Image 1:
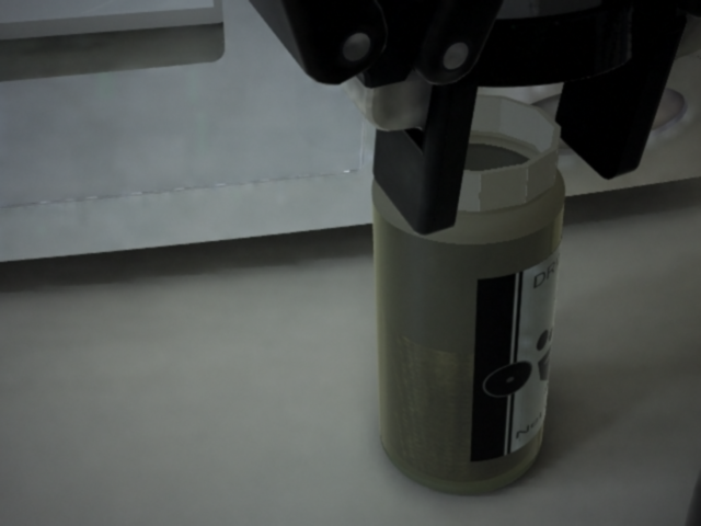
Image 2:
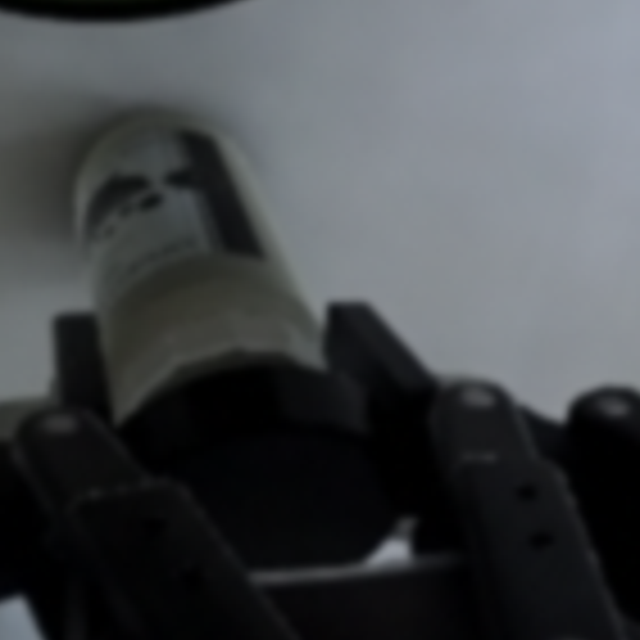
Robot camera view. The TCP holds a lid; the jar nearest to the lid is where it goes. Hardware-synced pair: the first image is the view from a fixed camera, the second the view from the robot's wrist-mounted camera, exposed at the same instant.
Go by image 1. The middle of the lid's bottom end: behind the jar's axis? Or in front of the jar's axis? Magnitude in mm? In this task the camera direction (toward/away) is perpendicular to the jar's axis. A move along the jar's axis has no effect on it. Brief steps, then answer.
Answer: Image 1: leading end at (516, 52), jar at (469, 130)
Image 2: leading end at (243, 468), jar at (231, 431)
Let g be the gap along the axis, d the offset away from image 1's camera, and s the offset to the right in image 1
s ≈ 8.8 mm
In image 1 it looks 15.2 mm out along the axis: 0.9 g + 0.44 d - 0.01 s = 15.2
In image 2 it looks 0.3 mm across the axis (right is positive): -0.78 d - 0.62 s = 0.3
Solving: g = 20.6 mm, d = -7.4 mm
Final answer: In front, 7.4 mm
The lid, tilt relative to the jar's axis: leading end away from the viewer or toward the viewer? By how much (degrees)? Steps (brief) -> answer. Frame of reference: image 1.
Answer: If it were straight, the lid would be seen about 68° from end-on
It's seen about 74° from end-on
Its back end leans 74 - 68 = 6° away from the viewer, so its leading end points toward the viewer
Final answer: Toward, 6°
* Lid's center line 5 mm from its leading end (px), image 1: (516, 26)
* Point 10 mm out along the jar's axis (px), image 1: (470, 86)
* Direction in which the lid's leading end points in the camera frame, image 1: [0.09, 0.88, 0.46]
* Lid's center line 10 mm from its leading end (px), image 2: (254, 521)
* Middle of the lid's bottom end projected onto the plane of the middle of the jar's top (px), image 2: (219, 382)
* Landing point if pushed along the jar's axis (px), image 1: (511, 147)
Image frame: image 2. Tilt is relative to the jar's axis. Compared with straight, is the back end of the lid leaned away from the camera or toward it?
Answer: Away from the camera
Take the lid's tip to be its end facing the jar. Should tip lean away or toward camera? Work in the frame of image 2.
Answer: away
